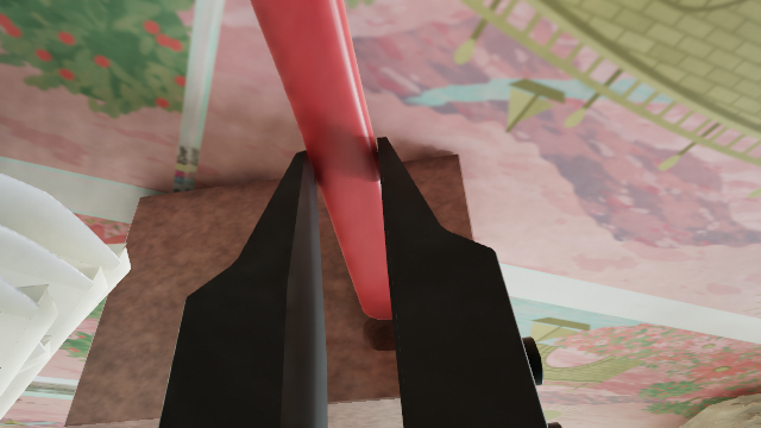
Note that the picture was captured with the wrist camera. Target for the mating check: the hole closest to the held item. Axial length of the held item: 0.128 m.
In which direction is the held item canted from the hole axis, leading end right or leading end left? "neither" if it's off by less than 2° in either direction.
neither
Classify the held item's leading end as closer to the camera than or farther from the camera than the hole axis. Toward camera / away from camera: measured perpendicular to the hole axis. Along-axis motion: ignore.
Farther
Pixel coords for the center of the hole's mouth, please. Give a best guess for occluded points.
x=398, y=329
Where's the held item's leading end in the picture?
x=392, y=315
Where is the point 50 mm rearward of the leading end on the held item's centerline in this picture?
x=358, y=203
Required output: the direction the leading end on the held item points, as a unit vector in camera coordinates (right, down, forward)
[0.15, 0.60, 0.79]
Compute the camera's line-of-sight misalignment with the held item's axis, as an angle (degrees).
26°
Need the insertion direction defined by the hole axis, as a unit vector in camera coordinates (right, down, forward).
[0.16, 0.59, 0.79]
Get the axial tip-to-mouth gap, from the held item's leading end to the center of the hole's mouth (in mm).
1.5 mm
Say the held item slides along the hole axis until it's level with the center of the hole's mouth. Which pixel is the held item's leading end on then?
x=393, y=317
